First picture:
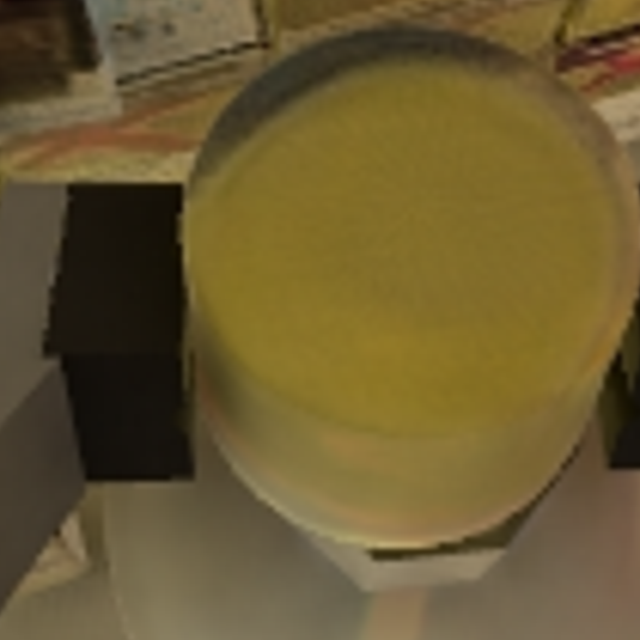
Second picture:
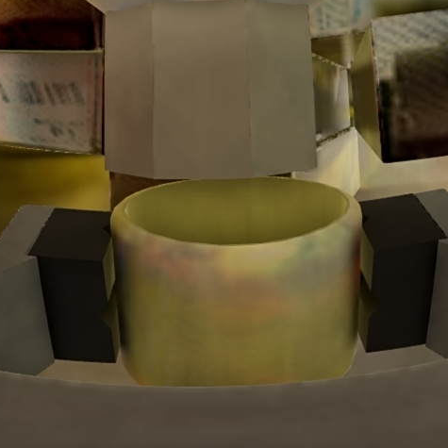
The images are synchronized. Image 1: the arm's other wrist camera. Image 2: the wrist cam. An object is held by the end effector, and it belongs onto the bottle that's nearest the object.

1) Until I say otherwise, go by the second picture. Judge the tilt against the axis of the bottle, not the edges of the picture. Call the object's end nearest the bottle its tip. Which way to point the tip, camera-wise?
Away from the camera.

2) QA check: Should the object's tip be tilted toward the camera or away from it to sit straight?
The tip should be tilted 9° away from the camera.

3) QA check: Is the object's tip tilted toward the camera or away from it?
The tip is tilted 9° toward the camera.

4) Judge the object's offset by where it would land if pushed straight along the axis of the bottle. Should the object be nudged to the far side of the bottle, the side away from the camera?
No

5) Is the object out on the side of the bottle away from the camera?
Yes

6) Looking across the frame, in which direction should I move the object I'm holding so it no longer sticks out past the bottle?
To the left.

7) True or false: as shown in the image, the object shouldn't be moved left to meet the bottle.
False
